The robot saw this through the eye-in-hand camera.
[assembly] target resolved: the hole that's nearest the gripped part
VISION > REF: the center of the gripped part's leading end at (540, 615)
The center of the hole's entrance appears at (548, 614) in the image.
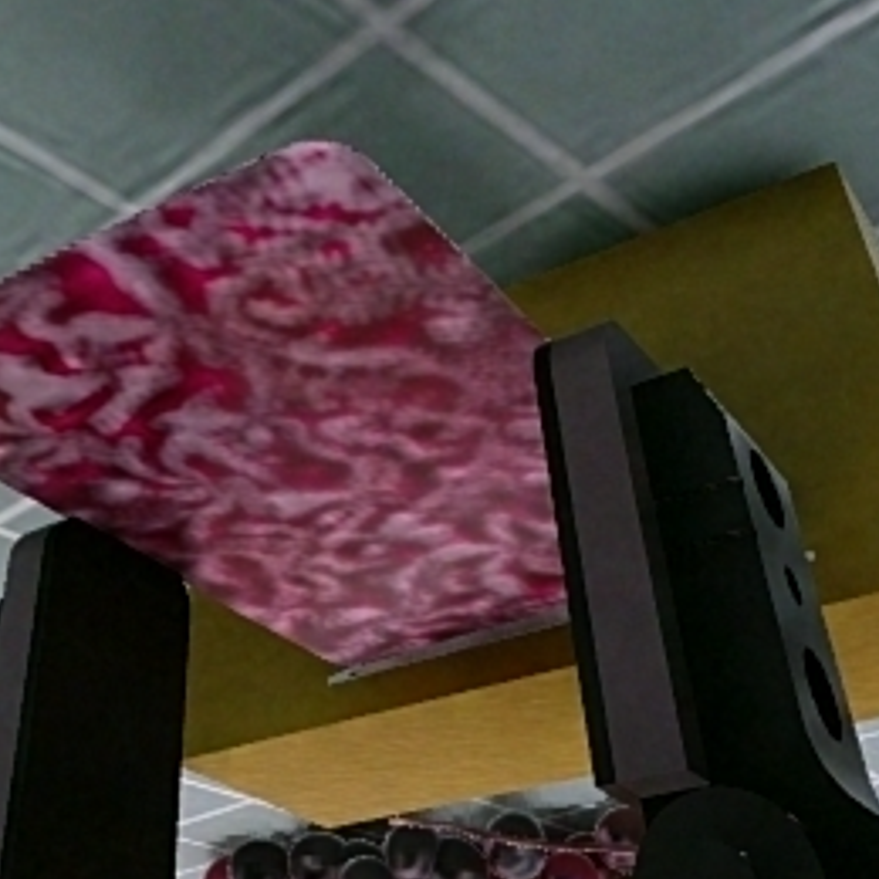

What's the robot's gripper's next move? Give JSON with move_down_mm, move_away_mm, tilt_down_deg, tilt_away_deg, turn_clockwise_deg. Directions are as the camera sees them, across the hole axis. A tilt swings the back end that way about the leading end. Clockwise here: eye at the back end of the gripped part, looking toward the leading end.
{"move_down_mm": -0.7, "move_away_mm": 0.1, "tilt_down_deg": 0, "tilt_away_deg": 0, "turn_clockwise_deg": 0}
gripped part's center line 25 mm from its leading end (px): (435, 540)
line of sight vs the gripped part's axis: 33 degrees
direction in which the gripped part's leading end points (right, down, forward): [0.58, 0.54, 0.61]
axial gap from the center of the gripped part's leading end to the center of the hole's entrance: 0.0015 m
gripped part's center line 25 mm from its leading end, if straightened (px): (436, 539)
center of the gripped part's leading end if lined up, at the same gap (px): (543, 610)
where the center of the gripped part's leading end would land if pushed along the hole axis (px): (546, 619)
